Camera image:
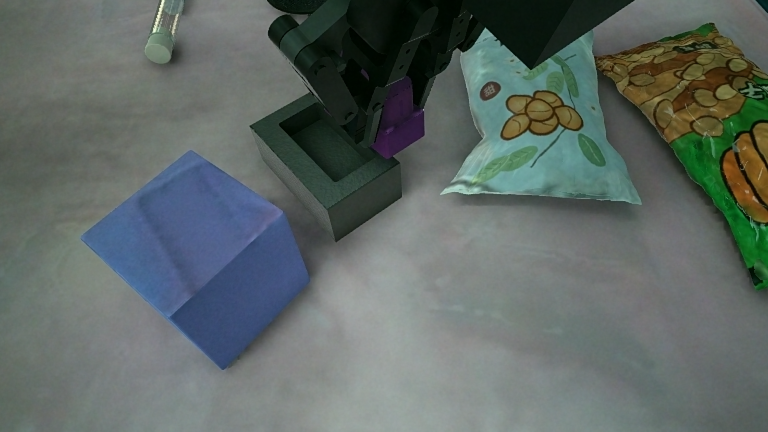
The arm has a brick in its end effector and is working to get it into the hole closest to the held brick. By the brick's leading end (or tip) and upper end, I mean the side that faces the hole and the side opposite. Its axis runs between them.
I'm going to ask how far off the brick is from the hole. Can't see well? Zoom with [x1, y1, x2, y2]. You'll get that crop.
[150, 0, 530, 380]
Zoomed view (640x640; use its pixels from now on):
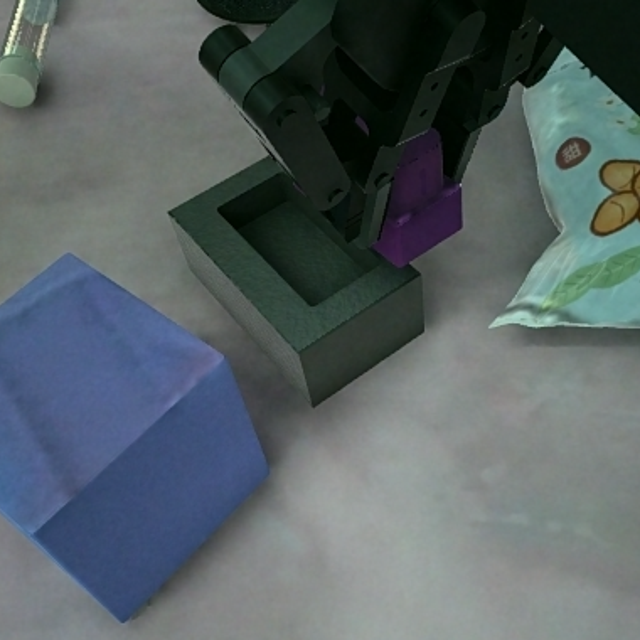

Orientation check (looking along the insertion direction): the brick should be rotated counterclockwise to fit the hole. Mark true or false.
False

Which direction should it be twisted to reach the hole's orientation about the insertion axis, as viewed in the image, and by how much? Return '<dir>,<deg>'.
clockwise,2

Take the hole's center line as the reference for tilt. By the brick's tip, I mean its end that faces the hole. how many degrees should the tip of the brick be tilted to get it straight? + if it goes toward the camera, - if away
-5°

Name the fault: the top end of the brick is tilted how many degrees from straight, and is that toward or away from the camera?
5 degrees away from the camera

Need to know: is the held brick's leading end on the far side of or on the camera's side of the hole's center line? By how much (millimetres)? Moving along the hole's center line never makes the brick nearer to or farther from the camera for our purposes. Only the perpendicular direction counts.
far side, 2 mm

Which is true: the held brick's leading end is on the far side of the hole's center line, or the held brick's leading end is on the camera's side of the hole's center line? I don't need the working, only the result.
far side

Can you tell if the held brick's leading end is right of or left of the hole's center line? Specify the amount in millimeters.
right, 30 mm
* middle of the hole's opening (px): (296, 235)
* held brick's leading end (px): (375, 206)
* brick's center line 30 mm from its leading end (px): (367, 136)
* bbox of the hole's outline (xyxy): [214, 170, 382, 308]
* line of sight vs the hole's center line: 44°
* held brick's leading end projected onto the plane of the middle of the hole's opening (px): (377, 218)
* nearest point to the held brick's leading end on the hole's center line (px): (293, 223)
